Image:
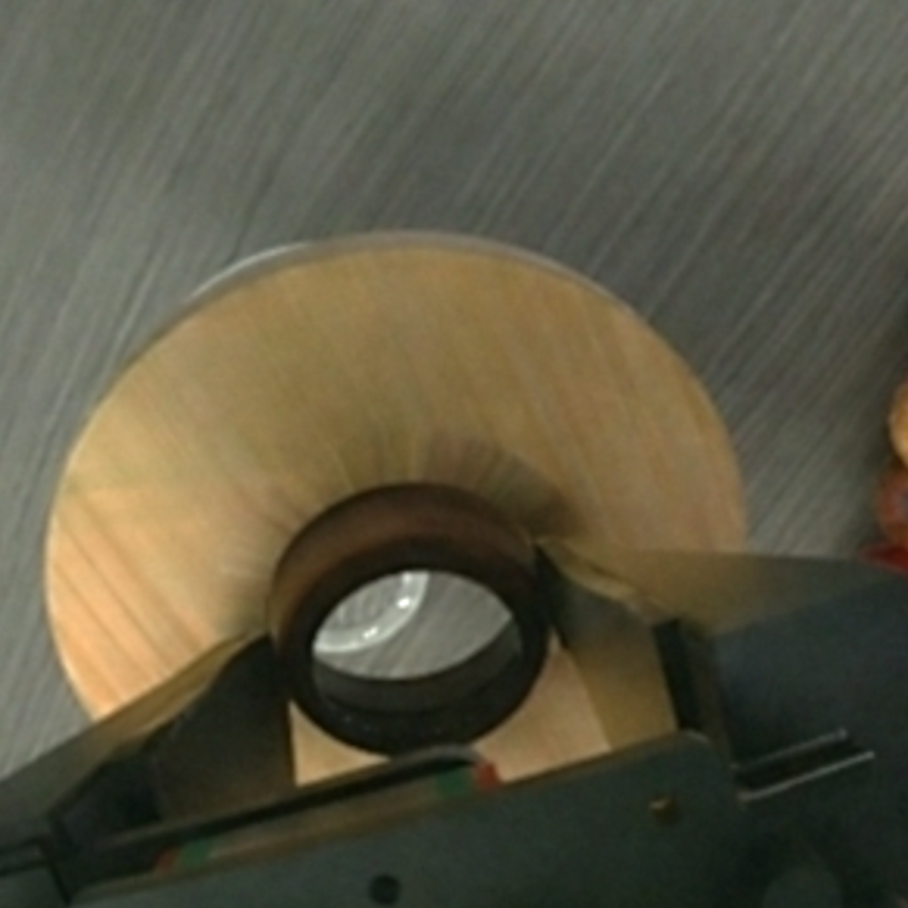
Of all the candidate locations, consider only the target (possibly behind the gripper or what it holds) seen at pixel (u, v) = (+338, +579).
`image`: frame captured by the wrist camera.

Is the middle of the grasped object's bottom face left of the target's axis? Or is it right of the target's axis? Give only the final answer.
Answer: right
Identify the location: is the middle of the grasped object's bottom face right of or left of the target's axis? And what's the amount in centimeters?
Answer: 1.12 cm right
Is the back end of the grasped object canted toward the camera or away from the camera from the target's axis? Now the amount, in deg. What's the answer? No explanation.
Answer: 2° away
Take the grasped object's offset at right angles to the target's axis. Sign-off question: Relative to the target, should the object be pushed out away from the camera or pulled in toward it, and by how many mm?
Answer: Out away from the camera, 5.0 mm
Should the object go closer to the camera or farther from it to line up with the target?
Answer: Farther
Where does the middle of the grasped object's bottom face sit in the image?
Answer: x=399, y=570
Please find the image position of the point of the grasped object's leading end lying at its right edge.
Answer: x=721, y=524
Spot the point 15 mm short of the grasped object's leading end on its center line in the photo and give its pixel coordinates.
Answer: x=409, y=617
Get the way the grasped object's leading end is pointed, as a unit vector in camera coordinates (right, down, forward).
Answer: [-0.10, -0.56, 0.82]
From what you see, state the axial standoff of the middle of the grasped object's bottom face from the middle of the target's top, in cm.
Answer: 0.87
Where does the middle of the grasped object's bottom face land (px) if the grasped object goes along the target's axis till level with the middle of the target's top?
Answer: x=394, y=547
